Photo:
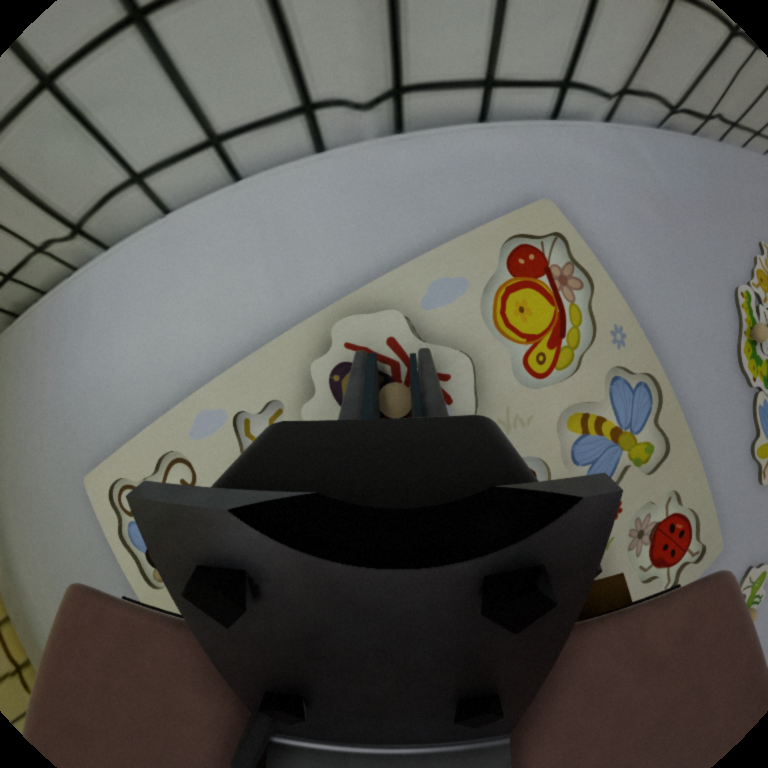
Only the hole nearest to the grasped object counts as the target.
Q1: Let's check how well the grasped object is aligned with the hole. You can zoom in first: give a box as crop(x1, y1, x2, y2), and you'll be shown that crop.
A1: crop(240, 250, 550, 560)
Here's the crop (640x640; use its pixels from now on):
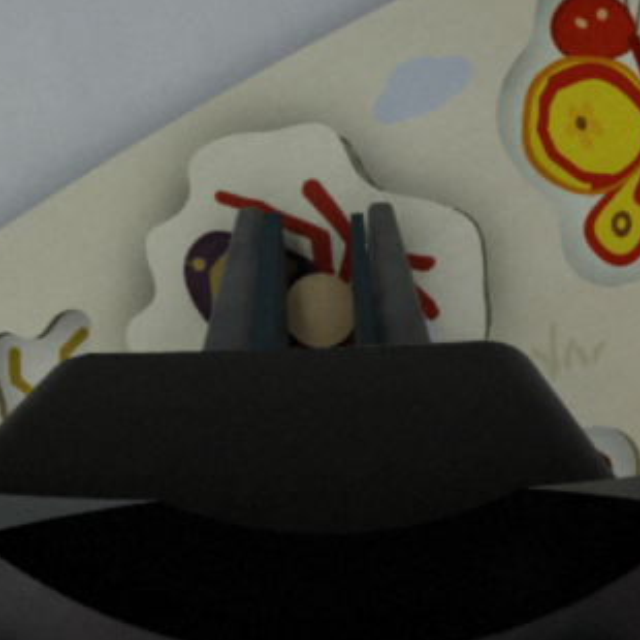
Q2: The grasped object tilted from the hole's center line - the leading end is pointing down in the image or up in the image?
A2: up
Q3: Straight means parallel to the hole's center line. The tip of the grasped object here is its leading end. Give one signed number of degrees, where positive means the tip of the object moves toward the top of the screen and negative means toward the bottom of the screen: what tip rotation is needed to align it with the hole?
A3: -8
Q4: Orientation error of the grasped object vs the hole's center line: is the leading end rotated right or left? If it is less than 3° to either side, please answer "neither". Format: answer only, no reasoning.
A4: neither
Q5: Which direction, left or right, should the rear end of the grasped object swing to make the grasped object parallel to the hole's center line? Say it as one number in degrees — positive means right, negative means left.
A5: -1
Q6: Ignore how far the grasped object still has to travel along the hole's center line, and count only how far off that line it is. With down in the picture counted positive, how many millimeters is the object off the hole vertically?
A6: 2 mm
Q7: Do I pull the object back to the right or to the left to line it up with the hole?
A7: right
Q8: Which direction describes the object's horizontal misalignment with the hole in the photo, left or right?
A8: Left
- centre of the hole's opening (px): [325, 294]
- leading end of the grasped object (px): [306, 302]
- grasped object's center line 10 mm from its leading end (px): [304, 305]
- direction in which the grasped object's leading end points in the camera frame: [0.04, -0.03, 1.00]
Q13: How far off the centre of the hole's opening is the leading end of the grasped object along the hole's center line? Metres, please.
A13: Unclear when looking along the axis: probably 0.000 to 0.015 m. A side view would settle it.
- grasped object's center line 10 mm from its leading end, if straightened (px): [303, 297]
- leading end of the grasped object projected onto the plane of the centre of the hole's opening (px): [308, 305]
